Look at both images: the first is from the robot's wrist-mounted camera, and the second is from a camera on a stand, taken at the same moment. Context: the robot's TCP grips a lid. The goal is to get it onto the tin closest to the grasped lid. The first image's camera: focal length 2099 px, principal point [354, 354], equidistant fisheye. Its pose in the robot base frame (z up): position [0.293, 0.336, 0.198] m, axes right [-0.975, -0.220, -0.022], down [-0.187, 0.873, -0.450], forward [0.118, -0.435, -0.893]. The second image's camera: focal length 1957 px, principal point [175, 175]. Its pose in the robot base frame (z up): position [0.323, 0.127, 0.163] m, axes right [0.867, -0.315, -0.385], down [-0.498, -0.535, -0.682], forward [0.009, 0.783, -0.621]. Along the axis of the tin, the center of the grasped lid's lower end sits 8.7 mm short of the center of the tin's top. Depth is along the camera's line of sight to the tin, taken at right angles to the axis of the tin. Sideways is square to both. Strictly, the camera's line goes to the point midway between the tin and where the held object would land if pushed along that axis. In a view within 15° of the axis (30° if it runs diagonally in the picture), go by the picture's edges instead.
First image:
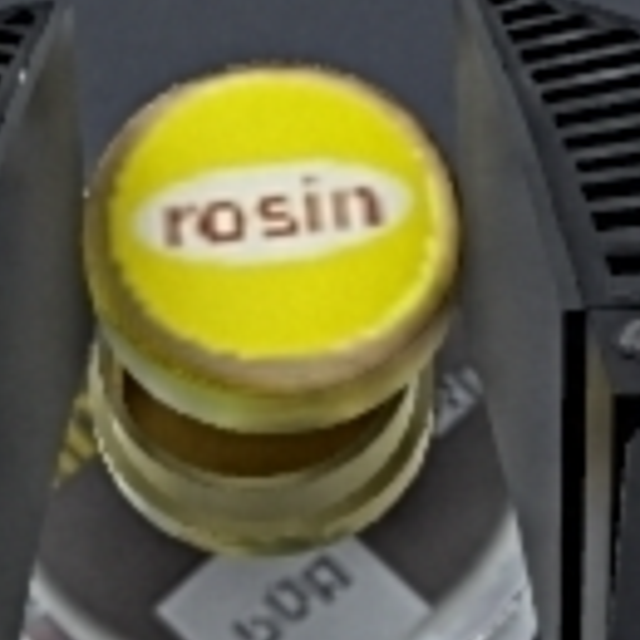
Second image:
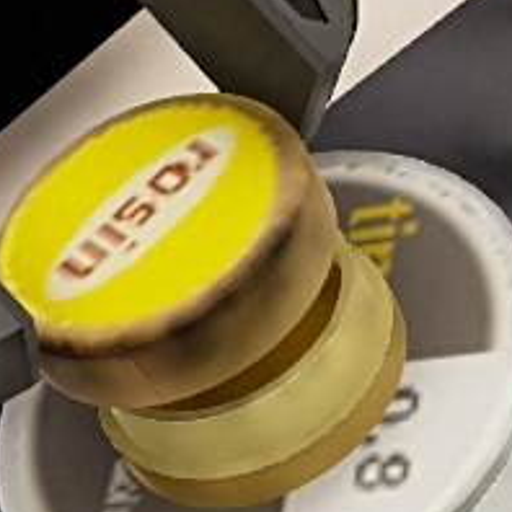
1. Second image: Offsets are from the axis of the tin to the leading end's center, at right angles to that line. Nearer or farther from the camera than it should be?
nearer
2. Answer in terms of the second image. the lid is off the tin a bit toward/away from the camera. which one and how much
toward, 3 mm
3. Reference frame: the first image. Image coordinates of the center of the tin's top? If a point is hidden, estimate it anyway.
[256, 344]
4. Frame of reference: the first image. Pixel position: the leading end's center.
[275, 264]
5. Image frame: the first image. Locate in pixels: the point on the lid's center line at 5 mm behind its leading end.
[273, 233]
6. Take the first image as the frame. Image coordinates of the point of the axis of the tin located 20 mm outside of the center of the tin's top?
[239, 223]
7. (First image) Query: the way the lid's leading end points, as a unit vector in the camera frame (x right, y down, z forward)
[0.00, 0.44, 0.90]
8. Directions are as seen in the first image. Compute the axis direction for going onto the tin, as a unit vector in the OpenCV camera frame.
[0.02, 0.45, 0.89]
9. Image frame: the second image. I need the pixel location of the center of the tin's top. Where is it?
[216, 304]
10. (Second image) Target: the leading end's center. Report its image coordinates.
[177, 270]
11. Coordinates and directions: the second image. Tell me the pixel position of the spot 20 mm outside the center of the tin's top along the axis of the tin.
[129, 155]
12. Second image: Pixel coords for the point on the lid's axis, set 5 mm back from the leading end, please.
[154, 233]
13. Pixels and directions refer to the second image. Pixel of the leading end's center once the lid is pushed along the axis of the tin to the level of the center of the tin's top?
[214, 332]
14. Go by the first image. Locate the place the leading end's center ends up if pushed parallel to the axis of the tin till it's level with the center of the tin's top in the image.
[281, 314]
